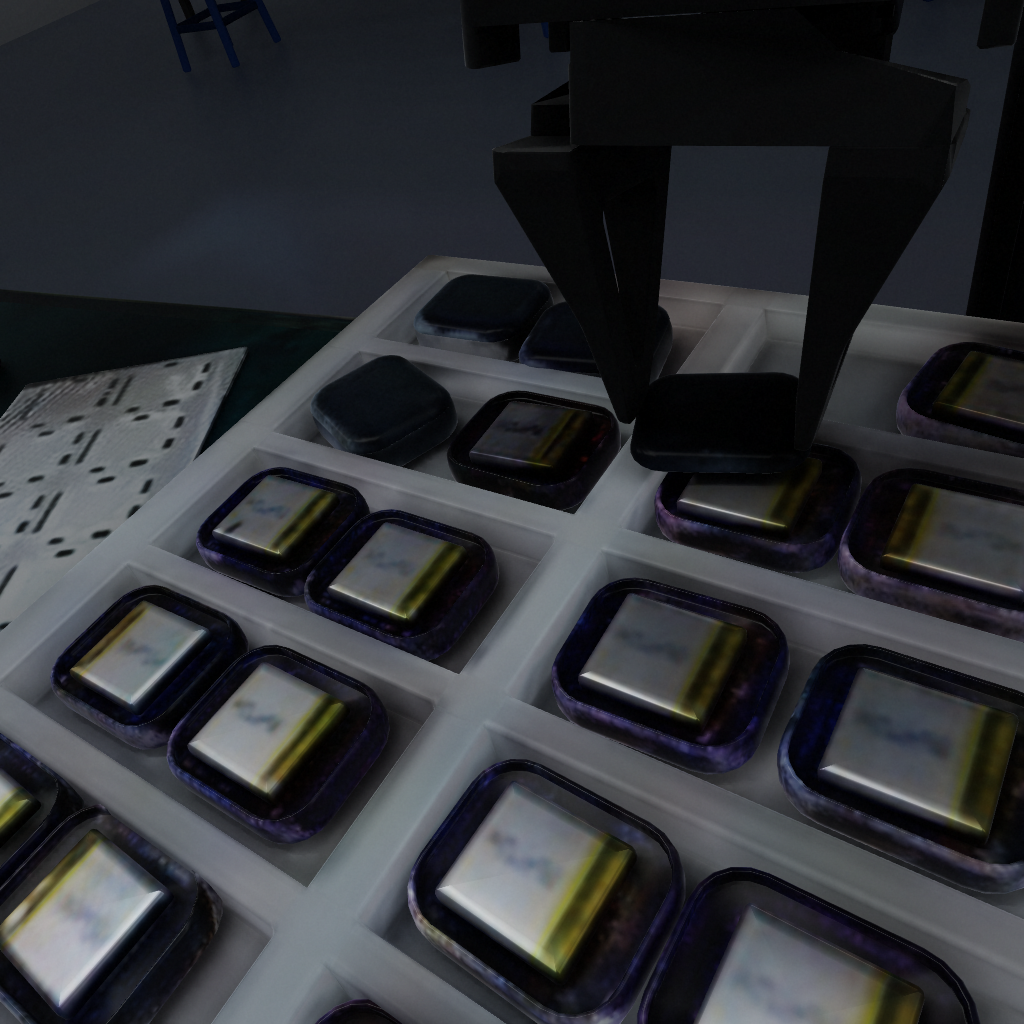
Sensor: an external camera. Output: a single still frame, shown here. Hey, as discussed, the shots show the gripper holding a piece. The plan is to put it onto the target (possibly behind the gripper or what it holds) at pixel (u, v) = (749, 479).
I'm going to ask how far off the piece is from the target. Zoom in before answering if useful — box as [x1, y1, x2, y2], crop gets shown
[590, 230, 910, 550]
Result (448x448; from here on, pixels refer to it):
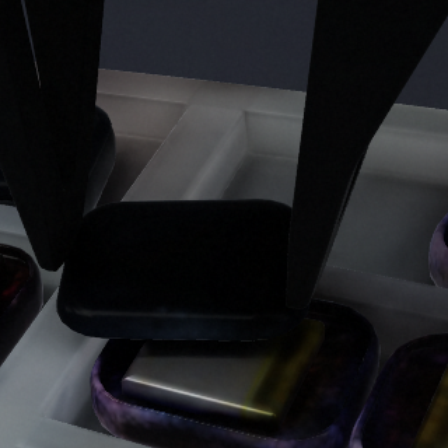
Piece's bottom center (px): (183, 269)
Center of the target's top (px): (222, 348)
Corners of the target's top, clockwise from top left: (175, 287), (327, 318), (277, 418), (118, 378)
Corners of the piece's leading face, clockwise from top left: (76, 208), (311, 204), (310, 342), (48, 338)
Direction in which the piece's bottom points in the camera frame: [0.21, 0.68, 0.70]
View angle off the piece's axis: 49 degrees
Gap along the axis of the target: 4 mm
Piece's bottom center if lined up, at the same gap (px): (222, 330)
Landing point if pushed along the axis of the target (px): (184, 287)
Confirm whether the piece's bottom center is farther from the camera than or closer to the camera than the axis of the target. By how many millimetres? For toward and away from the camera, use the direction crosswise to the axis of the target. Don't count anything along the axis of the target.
18 mm farther
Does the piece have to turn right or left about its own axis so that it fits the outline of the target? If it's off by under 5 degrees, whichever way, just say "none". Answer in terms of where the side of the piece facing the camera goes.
Left
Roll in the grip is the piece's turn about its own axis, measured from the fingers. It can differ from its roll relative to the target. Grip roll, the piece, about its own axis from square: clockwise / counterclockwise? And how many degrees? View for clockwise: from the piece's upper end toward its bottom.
11 degrees counterclockwise
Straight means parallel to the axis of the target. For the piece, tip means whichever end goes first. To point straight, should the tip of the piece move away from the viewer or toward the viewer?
toward
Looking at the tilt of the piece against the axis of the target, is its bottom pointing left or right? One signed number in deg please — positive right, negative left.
-1
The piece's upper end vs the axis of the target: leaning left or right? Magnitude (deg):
1 degree right
